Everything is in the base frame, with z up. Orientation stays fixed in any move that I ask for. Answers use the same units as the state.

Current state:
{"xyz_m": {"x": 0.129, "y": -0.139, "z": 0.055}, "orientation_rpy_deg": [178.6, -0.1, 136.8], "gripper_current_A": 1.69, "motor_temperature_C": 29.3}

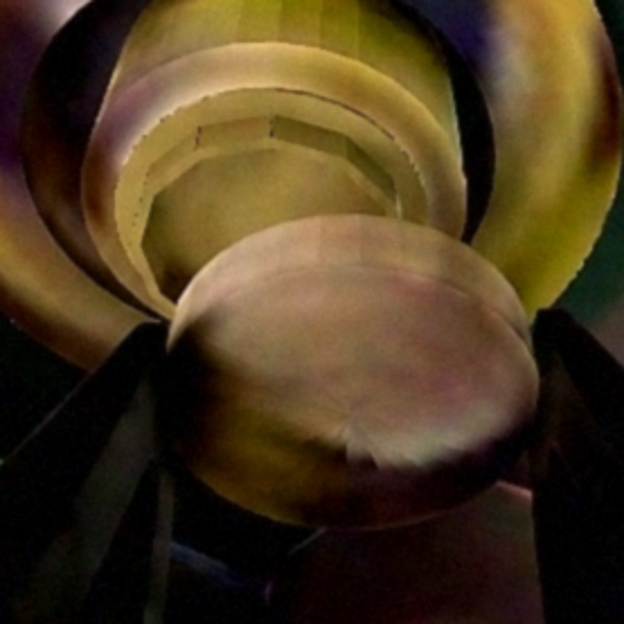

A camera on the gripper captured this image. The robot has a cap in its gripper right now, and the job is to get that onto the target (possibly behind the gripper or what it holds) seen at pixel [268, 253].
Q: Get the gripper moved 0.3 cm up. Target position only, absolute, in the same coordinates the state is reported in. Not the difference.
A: {"x": 0.129, "y": -0.139, "z": 0.058}

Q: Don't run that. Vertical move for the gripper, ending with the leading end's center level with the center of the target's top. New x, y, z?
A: {"x": 0.129, "y": -0.139, "z": 0.037}

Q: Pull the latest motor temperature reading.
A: 29.3 C
